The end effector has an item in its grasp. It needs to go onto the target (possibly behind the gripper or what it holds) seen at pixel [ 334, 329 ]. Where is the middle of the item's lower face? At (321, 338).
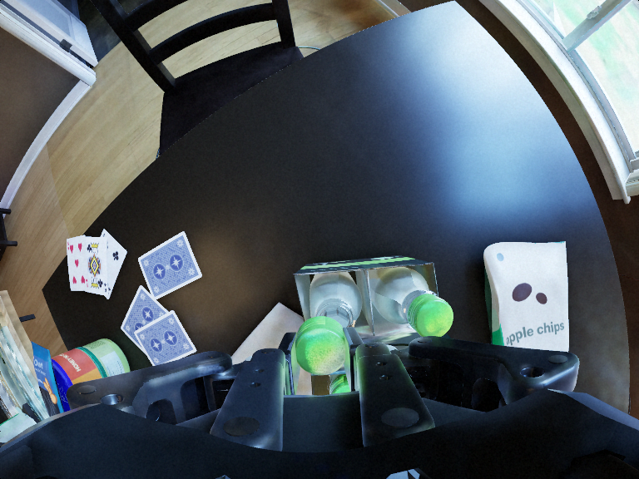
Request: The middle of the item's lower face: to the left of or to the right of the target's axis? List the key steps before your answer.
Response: Leading end at (321, 338), target at (334, 329)
Gap along the axis ≈ 15.9 mm
Pushed straight on, it lands at (322, 329)
Its miss has a component of 12.9 px to the left
Scale that way ≈ 1.74 px/mm
Offset = 12.9 / 1.74 = 7.4 mm
Final answer: left
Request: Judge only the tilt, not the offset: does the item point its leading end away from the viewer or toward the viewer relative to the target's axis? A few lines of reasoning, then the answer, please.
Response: Leading end at (321, 338)
10 mm back along its center line: (320, 346)
If it were straight, that would be at (320, 345)
The difference has a component of 1.0 px away from the viewer
At about 1.87 px/mm, that's 1.0 / 1.87 = 0.5 mm
Its tail end leans asin(0.5 / 10) = 3° that way, so its leading end points toward the viewer
Final answer: toward
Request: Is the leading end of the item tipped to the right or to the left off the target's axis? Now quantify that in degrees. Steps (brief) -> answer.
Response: Leading end at (321, 338)
10 mm back along its center line: (320, 346)
If it were straight, that would be at (320, 345)
The difference has a component of 0.3 px to the right
At about 2.06 px/mm, that's 0.3 / 2.06 = 0.1 mm
Its tail end leans asin(0.1 / 10) = 1° that way, so its leading end points to the left
Final answer: 1 degree left
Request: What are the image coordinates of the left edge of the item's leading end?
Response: (296, 338)
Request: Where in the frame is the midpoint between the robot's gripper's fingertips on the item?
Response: (320, 349)
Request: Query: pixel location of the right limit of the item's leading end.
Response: (346, 338)
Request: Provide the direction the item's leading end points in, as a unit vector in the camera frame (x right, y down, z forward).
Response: [0.02, -0.04, 1.00]
